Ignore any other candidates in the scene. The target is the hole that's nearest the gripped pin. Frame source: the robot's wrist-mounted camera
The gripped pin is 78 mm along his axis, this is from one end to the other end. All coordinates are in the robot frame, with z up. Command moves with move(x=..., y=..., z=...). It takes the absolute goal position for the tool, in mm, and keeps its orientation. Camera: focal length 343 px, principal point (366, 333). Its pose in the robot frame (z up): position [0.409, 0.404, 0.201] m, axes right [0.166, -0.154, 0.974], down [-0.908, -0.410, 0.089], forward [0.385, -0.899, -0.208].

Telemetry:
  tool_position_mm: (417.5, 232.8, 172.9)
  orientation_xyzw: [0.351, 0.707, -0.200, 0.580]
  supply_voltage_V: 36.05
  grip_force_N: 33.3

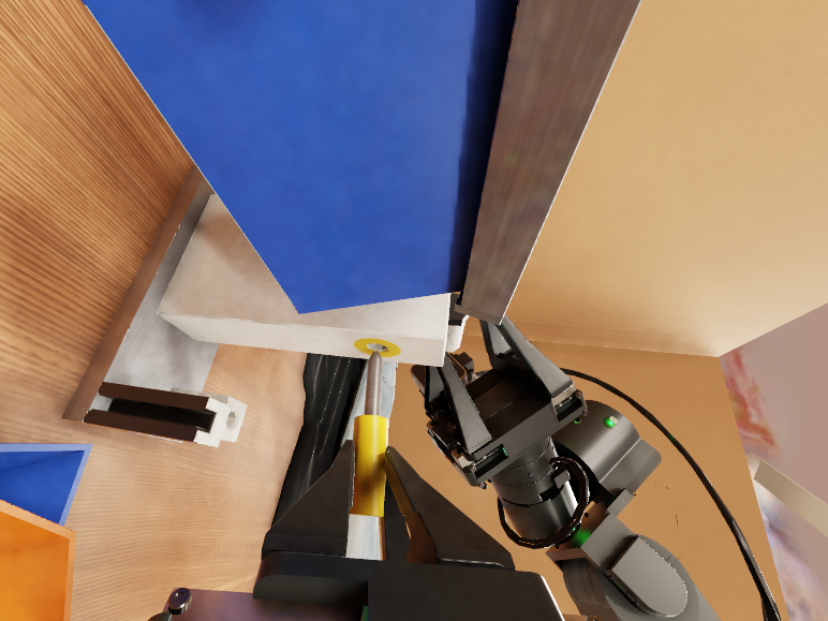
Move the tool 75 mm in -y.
move(x=417.5, y=157.8, z=172.9)

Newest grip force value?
33.3 N
